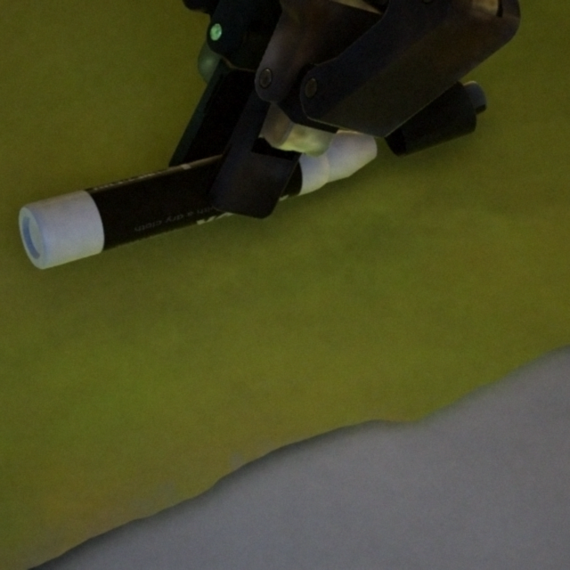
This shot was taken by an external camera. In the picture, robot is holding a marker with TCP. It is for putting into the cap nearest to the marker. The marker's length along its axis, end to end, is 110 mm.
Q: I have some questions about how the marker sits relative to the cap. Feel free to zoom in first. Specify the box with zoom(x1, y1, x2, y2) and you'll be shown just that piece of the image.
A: zoom(290, 70, 430, 210)
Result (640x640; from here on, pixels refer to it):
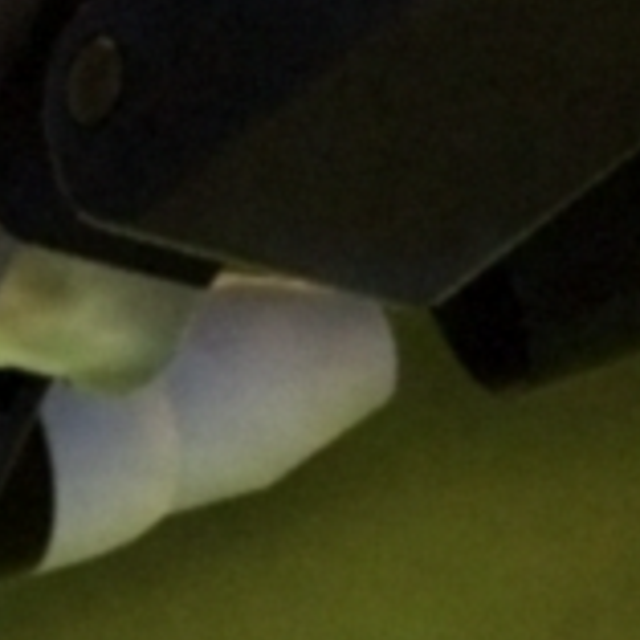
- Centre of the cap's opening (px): [473, 292]
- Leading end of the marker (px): [364, 345]
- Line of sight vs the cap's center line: 68°
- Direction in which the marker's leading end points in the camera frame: [0.87, -0.26, 0.42]
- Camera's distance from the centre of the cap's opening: 55.0 cm
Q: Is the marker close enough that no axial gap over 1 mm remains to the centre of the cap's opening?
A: No
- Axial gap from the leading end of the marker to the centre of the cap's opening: 5 mm
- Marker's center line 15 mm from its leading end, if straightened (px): [168, 433]
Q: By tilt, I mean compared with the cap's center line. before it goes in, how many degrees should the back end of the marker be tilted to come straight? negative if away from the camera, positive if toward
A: -8°
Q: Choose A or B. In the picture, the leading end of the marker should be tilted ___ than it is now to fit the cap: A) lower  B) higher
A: B
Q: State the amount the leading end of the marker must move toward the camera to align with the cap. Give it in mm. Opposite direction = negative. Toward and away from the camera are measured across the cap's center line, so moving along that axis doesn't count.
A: 8
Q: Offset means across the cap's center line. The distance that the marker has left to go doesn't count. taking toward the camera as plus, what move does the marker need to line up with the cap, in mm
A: +8 mm
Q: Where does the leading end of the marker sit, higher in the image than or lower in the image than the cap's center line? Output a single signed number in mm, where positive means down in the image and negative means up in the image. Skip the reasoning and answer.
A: 0
